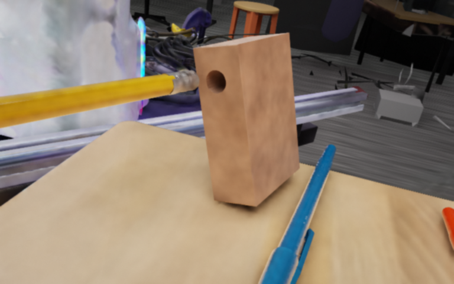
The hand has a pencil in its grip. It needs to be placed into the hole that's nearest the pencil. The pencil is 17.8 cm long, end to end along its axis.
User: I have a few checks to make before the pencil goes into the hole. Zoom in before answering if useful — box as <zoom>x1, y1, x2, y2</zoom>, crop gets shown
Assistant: <zoom>120, 10, 250, 140</zoom>
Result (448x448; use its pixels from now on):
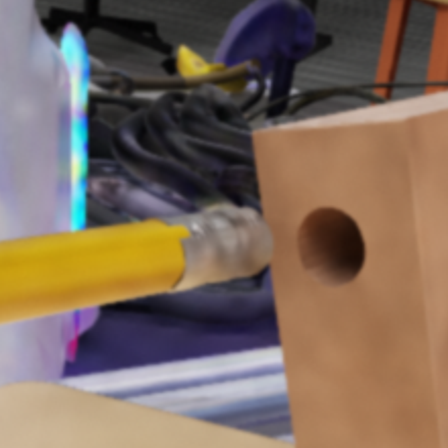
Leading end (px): (244, 242)
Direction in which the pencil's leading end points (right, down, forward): [0.54, -0.22, 0.82]
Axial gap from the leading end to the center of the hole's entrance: 1.00 cm
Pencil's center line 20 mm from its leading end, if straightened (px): (129, 277)
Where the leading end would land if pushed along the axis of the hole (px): (294, 226)
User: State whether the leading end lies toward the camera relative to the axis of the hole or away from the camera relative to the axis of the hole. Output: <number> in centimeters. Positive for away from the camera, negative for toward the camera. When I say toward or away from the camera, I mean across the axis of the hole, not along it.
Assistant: 0.40
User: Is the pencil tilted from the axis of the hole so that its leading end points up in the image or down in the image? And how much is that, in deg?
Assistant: Down, 4°
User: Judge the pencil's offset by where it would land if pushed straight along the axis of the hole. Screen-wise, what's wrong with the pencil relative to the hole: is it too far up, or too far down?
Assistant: It's too far up on the screen.
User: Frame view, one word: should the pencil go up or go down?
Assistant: down
